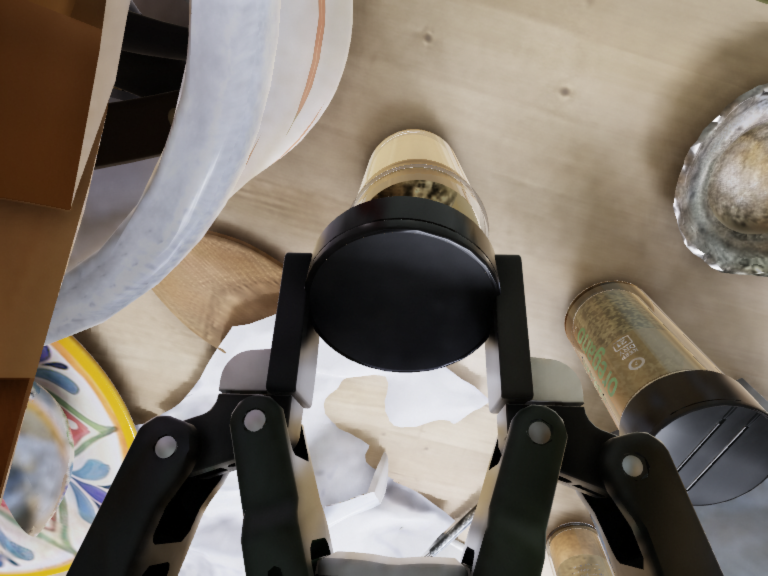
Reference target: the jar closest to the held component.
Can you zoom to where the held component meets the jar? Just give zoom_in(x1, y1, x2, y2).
zoom_in(170, 150, 530, 510)
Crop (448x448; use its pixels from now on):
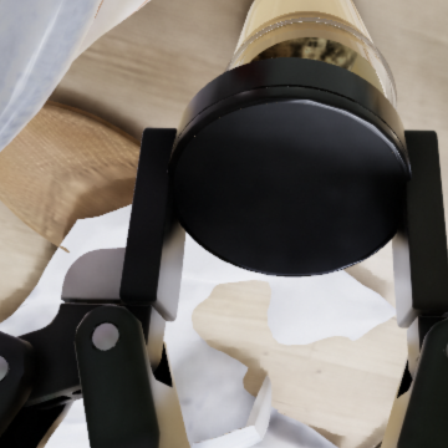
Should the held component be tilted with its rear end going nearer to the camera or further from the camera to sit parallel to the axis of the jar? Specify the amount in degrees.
Nearer, 15.1°
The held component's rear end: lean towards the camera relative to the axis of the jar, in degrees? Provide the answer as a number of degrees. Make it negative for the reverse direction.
-15.1
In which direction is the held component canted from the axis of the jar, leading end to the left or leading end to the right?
Right
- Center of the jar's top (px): (307, 117)
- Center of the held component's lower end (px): (290, 158)
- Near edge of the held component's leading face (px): (285, 56)
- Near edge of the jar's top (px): (306, 28)
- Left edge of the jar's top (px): (218, 120)
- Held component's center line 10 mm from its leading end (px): (288, 188)
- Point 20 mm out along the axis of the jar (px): (309, 147)
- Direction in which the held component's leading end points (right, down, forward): [0.07, -0.65, 0.76]
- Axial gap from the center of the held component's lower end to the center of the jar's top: 26.5 mm
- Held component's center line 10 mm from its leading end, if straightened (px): (290, 177)
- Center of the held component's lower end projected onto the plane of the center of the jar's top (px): (290, 116)
